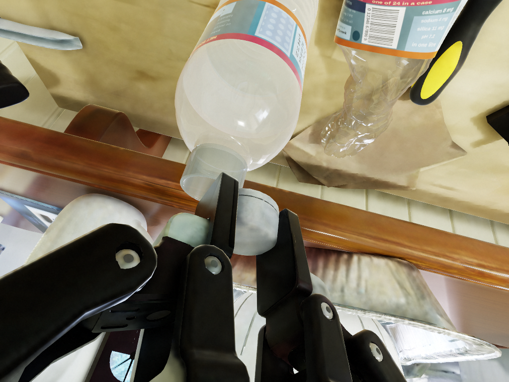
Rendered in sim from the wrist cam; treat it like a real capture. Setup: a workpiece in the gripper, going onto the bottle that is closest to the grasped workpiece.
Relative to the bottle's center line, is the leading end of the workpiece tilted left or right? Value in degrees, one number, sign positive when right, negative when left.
-2
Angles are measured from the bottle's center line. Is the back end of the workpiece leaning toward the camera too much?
Yes
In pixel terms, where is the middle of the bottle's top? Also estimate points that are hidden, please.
(209, 192)
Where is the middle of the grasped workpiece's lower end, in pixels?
(247, 208)
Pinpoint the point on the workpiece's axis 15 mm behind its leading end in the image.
(242, 239)
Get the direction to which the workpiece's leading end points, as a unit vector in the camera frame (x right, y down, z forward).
[0.12, -0.75, 0.65]
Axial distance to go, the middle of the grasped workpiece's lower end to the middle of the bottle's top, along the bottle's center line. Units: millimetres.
3.5 mm
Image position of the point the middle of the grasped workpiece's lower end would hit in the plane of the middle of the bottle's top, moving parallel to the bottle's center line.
(249, 201)
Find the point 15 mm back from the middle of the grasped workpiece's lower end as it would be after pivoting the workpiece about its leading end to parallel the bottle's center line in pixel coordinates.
(239, 242)
